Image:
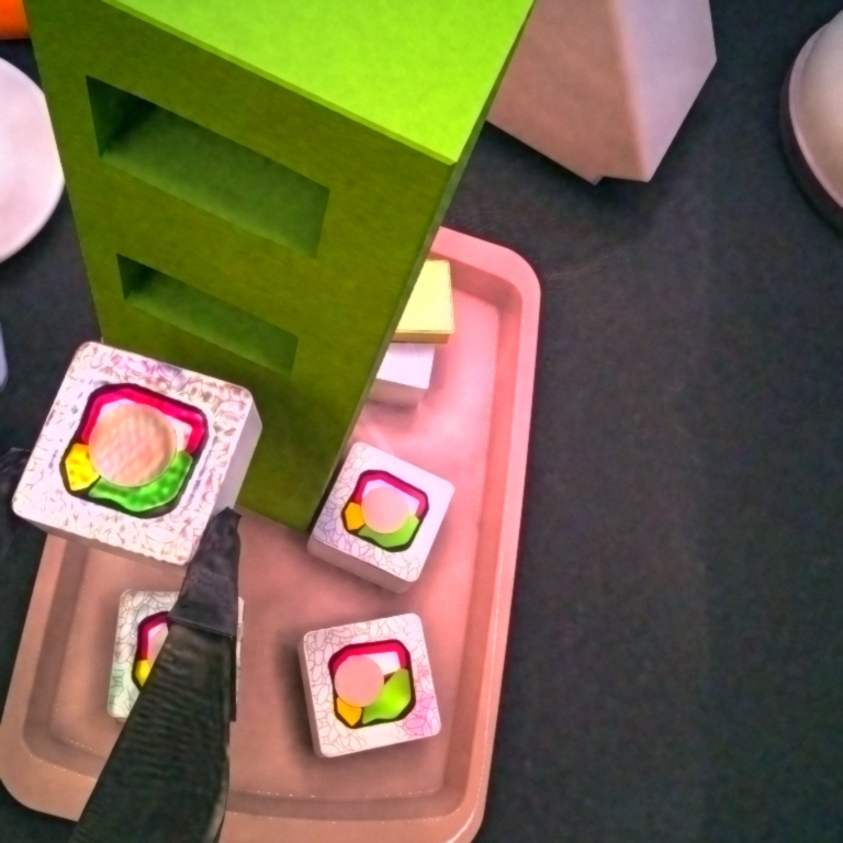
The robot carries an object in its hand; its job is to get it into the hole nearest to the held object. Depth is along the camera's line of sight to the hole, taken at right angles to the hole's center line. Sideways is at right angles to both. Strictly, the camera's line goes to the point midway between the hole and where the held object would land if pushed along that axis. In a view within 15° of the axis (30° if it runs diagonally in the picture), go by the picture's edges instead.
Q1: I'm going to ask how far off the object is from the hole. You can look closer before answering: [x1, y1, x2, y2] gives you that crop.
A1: [0, 150, 520, 670]
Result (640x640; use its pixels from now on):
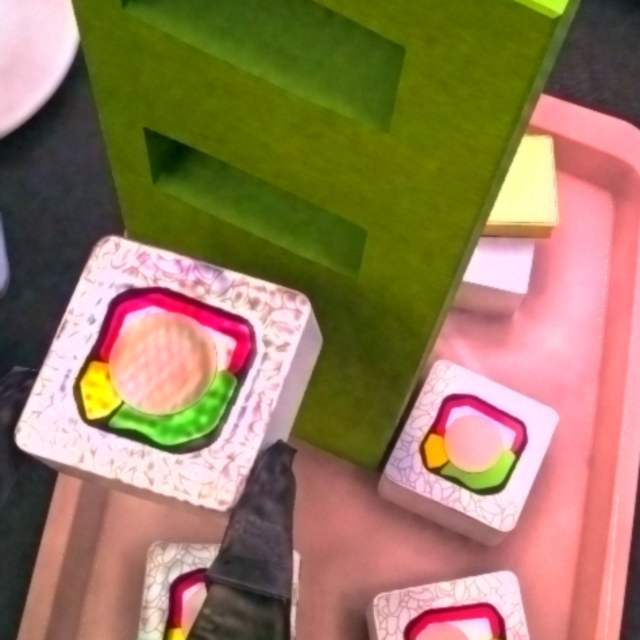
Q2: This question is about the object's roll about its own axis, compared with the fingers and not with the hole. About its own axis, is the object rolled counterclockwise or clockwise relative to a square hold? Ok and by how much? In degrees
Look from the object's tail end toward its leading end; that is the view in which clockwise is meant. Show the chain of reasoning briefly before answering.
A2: Across its leading end, its midline runs from [118, 251] to [319, 313]
Square in the fingers, that would run from [118, 250] to [319, 313]
So it's rolled about 1° counterclockwise
Final answer: 1° counterclockwise
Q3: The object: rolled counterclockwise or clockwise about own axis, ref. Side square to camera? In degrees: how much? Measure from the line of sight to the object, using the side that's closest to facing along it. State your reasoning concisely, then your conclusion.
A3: Across its leading end, its midline runs from [118, 251] to [319, 313]
Square to the camera, that would run from [115, 241] to [318, 320]
So it's rolled about 16° counterclockwise
Final answer: 16° counterclockwise
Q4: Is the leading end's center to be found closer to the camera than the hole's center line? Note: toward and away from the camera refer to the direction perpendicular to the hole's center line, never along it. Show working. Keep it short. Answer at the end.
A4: Leading end at [218, 282], hole at [255, 207]
Gap along the axis ≈ 13.5 mm
Pushed straight in, it lands at [254, 217]
Its miss has a component of 9.5 px farther from the camera
Scale that way ≈ 2.12 px/mm
Offset = 9.5 / 2.12 = 4.5 mm
Final answer: No
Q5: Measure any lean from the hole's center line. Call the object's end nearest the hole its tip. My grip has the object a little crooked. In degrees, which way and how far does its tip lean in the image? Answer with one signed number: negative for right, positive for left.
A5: 7°
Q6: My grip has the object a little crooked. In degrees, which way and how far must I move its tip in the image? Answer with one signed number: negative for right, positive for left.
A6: -7°
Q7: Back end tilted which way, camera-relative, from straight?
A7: Away from the camera.
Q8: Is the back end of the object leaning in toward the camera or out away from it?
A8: away
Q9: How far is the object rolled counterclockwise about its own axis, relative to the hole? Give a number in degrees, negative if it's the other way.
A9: 7
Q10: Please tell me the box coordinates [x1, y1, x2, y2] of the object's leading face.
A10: [103, 229, 325, 330]
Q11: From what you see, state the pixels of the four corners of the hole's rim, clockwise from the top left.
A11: [142, 124], [368, 228], [357, 281], [153, 187]
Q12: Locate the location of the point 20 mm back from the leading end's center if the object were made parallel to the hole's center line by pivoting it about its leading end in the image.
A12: [162, 384]
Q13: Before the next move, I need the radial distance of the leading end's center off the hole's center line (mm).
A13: 4.5
